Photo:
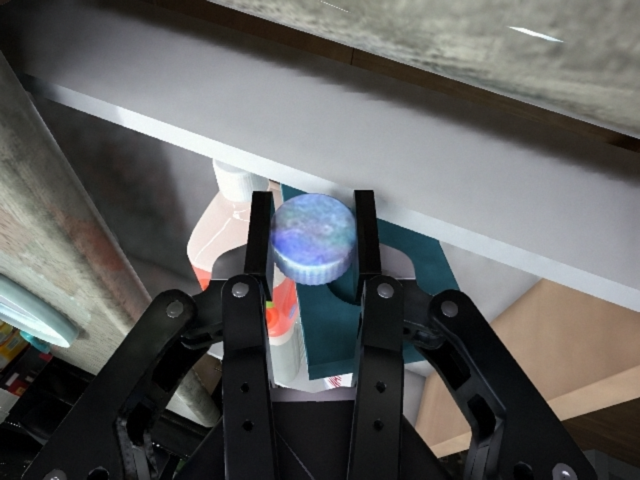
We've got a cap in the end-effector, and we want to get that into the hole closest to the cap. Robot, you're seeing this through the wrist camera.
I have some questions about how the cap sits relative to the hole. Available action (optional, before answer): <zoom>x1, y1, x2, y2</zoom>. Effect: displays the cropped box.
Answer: <zoom>190, 150, 450, 410</zoom>
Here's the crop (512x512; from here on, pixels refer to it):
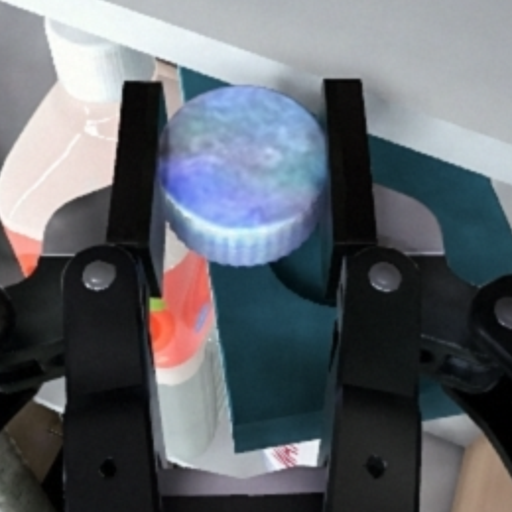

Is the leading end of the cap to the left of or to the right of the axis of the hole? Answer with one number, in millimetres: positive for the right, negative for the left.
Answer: -21

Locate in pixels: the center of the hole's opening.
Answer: (338, 239)

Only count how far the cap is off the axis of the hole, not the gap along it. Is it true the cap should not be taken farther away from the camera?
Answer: No

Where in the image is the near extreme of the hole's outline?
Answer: (337, 307)

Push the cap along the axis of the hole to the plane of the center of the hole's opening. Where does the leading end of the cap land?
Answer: (245, 253)

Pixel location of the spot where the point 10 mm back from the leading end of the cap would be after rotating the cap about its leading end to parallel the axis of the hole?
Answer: (241, 160)

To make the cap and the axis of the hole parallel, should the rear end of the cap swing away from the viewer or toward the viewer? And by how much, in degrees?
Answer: 7 degrees away

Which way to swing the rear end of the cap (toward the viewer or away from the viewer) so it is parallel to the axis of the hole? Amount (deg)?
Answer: 7 degrees away

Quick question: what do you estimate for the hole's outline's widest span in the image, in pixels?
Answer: 152

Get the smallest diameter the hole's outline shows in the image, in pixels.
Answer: 127

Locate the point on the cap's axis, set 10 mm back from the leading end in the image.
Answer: (243, 165)

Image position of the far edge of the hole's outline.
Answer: (339, 178)

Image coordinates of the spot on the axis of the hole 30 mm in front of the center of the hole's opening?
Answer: (350, 157)

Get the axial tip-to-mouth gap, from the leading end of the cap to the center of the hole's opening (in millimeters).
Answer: 24

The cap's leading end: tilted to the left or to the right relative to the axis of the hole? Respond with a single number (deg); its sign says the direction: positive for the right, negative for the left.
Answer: -2

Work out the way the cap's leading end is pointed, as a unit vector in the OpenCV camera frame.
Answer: [-0.01, 0.50, 0.87]

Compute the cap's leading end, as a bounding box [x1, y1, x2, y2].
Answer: [160, 123, 325, 267]

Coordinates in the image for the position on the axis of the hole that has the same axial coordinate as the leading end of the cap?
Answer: (347, 175)

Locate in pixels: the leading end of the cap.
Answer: (243, 191)
